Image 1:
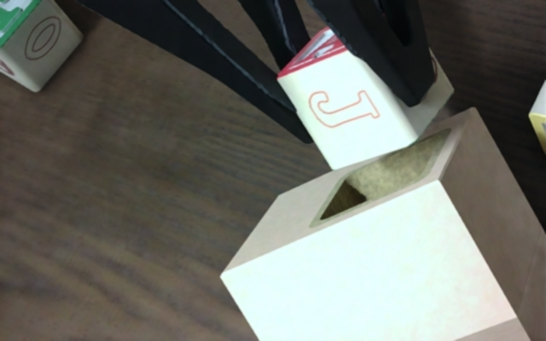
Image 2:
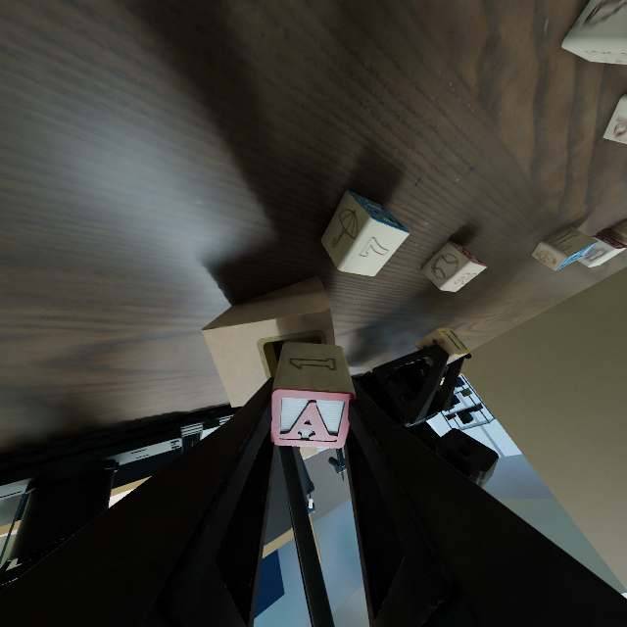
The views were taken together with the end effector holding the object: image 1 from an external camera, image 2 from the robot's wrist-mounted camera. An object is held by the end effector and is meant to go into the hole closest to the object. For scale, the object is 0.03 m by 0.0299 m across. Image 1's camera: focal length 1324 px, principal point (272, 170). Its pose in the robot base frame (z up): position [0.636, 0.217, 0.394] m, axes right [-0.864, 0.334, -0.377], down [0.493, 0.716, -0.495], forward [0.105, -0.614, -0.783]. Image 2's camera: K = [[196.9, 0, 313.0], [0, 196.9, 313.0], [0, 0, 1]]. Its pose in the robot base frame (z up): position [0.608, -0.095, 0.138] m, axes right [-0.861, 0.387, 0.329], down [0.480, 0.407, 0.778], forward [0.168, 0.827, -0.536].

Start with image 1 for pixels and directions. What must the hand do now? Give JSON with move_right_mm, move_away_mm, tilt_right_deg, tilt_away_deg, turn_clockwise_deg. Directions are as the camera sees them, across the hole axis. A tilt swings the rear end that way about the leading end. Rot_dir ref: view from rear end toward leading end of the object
{"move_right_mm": -9.3, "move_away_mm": 0.8, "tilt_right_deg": 2, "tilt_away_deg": 4, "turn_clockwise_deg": -15}

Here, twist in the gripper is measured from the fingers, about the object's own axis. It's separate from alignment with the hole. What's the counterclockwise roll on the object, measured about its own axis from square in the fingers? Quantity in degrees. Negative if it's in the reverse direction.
-6
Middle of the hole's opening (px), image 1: (381, 176)
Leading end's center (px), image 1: (393, 130)
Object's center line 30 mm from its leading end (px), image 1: (337, 38)
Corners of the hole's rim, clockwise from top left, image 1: (347, 175), (443, 132), (420, 177), (316, 222)
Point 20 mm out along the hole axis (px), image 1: (345, 115)
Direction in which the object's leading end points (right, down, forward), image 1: [0.52, 0.81, 0.27]
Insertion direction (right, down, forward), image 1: [0.50, 0.84, 0.20]
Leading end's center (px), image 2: (310, 368)
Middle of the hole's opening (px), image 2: (296, 364)
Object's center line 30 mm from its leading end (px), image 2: (311, 420)
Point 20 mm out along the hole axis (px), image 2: (293, 388)
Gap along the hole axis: 9.8 mm
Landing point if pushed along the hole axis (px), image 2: (311, 357)
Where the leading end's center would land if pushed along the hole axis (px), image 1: (411, 160)
